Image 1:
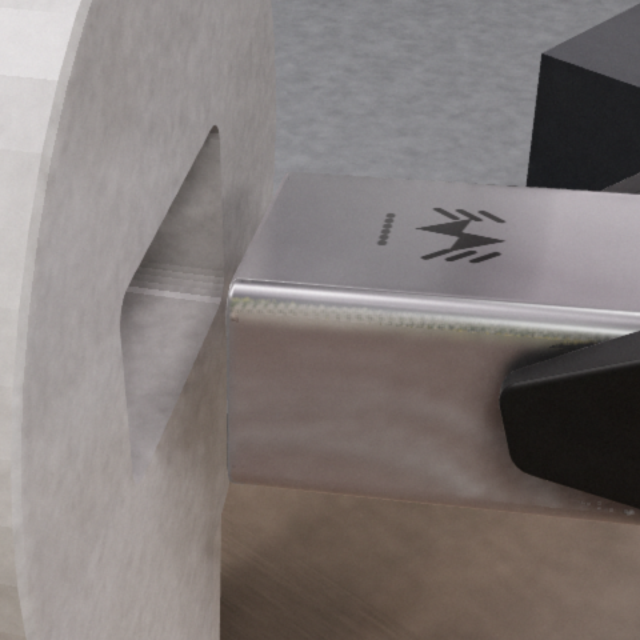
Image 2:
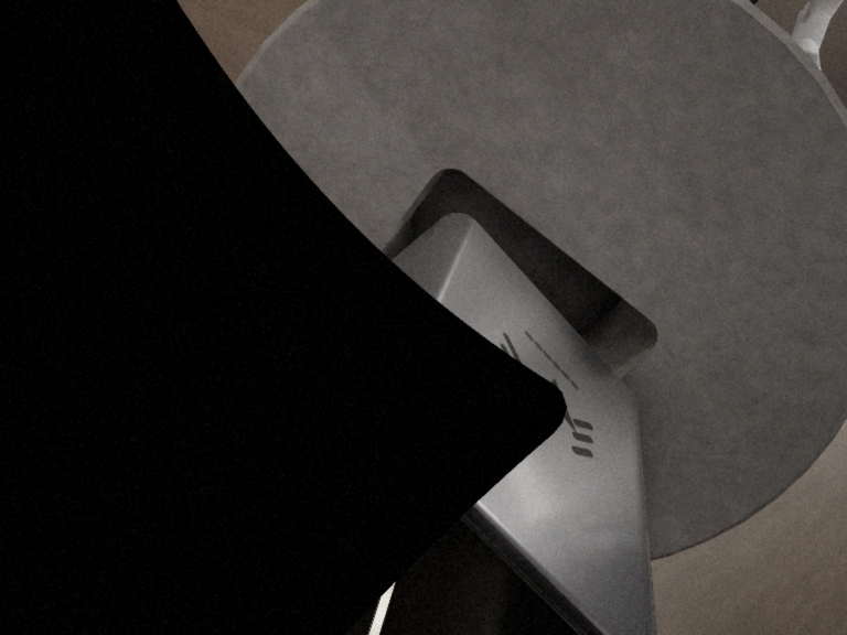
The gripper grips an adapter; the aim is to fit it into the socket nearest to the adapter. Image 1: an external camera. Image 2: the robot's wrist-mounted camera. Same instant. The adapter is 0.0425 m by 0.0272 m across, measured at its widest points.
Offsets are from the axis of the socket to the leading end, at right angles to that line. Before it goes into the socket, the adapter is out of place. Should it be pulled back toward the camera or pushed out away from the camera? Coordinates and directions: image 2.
Pulled back
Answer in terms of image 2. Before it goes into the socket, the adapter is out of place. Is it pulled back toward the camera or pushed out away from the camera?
Pushed out
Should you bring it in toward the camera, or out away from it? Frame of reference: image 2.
In toward the camera
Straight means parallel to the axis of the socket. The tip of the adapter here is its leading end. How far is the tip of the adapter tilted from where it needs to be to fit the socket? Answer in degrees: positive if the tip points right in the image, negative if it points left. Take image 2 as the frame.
-3°
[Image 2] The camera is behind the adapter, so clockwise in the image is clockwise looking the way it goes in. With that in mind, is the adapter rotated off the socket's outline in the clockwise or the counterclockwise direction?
It's rotated off in the clockwise direction.
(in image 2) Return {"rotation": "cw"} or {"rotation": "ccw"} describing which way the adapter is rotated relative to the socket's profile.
{"rotation": "cw"}
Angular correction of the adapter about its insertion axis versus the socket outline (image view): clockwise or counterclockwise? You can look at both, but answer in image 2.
counterclockwise
